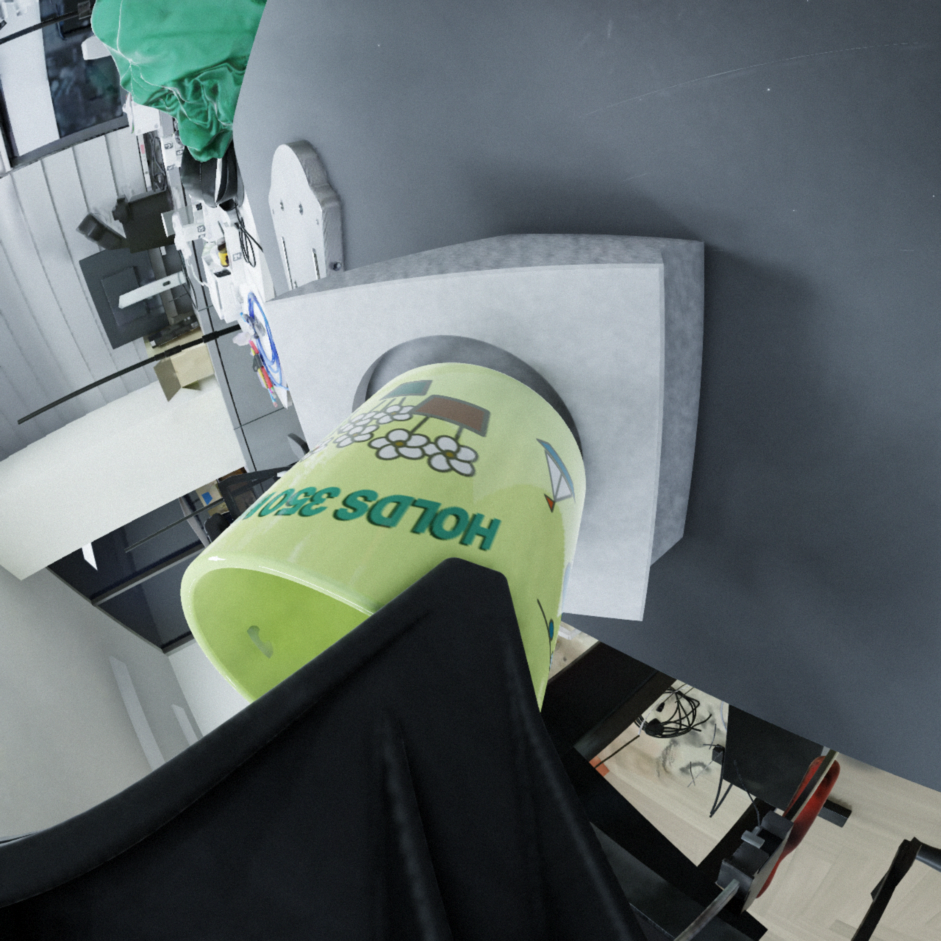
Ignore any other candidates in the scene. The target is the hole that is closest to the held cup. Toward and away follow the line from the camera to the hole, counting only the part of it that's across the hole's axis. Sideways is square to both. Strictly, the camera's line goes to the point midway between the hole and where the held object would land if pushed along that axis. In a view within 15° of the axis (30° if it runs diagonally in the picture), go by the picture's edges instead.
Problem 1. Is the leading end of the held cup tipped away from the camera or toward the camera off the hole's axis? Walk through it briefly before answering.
If it were straight, the held cup would be seen about 40° from end-on
It's seen about 37° from end-on
Its tail end leans 40 - 37 = 3° toward the camera, so its leading end points away from the camera
=> away
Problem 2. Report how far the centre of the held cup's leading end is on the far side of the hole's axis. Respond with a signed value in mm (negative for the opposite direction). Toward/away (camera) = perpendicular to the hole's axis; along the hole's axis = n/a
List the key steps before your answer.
Leading end at (466, 473), hole at (458, 453)
Gap along the axis ≈ 6.1 mm
Pushed straight in, it lands at (472, 464)
Its miss has a component of 1.9 px away from the camera
Scale that way ≈ 2.15 px/mm
Offset = 1.9 / 2.15 = 0.9 mm
=> 0.9
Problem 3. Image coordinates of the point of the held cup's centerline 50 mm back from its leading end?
(412, 569)
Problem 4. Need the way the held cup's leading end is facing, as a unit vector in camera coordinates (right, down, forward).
[0.29, -0.52, 0.80]
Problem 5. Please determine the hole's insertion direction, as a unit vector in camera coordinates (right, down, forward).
[0.33, -0.55, 0.77]
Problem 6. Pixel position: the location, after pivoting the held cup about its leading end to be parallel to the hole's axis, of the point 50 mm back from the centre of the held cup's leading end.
(406, 573)
